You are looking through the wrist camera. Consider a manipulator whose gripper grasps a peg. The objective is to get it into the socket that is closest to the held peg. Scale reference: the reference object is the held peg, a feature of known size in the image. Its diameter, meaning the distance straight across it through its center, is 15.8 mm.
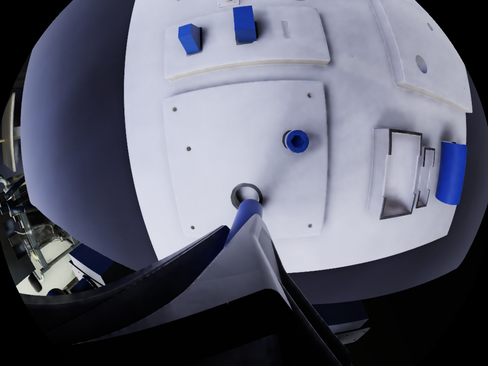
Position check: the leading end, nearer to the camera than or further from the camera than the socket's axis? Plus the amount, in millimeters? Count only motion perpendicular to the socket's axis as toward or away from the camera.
Further, 4 mm

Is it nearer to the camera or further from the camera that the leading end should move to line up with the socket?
Nearer

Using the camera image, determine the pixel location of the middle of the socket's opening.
(246, 198)

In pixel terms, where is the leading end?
(250, 209)

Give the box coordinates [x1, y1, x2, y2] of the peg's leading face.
[238, 198, 262, 220]

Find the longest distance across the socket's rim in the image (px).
25 px

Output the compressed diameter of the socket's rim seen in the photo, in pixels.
23 px

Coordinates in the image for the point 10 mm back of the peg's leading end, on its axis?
(249, 216)

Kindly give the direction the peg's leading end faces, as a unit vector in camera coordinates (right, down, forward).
[0.13, -0.28, 0.95]

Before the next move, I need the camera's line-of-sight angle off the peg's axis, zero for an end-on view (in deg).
26°

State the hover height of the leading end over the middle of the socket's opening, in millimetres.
7 mm

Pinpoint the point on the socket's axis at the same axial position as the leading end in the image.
(245, 202)

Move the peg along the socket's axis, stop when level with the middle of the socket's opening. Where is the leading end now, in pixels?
(251, 205)
